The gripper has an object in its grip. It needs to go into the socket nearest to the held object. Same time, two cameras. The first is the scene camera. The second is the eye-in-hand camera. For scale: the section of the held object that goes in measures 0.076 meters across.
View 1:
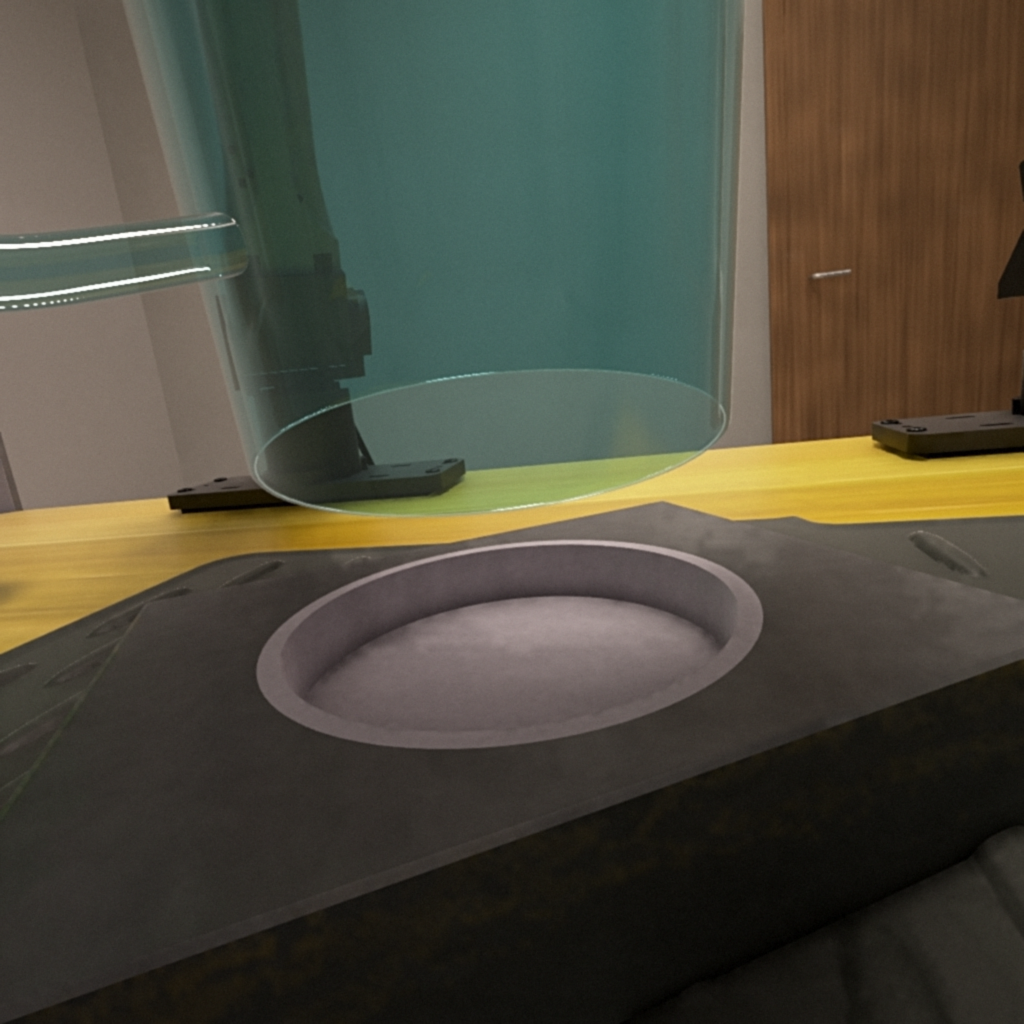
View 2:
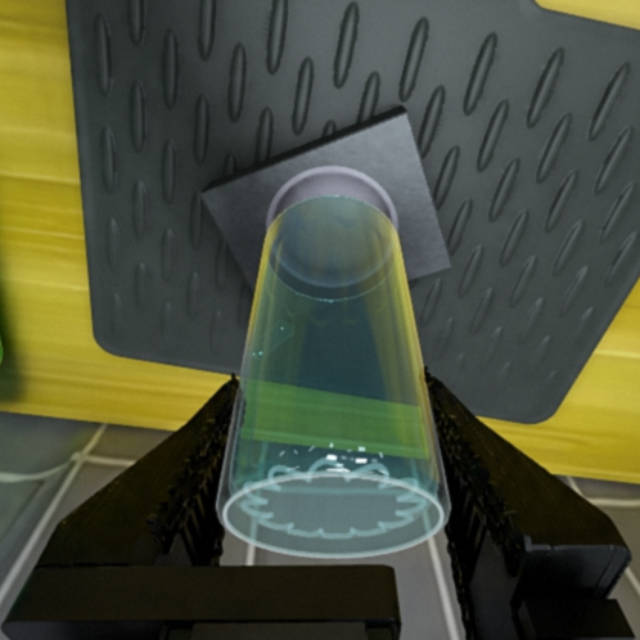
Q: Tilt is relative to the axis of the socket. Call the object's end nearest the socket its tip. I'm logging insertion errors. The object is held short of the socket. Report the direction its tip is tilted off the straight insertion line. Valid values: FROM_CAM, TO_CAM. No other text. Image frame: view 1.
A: FROM_CAM
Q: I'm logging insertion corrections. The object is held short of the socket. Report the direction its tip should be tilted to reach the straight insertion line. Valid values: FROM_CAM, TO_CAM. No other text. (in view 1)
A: TO_CAM
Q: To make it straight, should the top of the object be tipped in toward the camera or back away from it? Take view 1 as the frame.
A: It should be tipped 12 degrees back away from the camera.
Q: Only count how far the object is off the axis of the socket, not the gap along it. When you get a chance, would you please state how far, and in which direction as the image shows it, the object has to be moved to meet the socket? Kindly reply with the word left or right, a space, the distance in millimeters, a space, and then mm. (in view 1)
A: left 0.7 mm
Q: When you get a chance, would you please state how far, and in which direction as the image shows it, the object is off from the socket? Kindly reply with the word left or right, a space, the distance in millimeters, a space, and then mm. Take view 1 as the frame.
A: right 0.7 mm
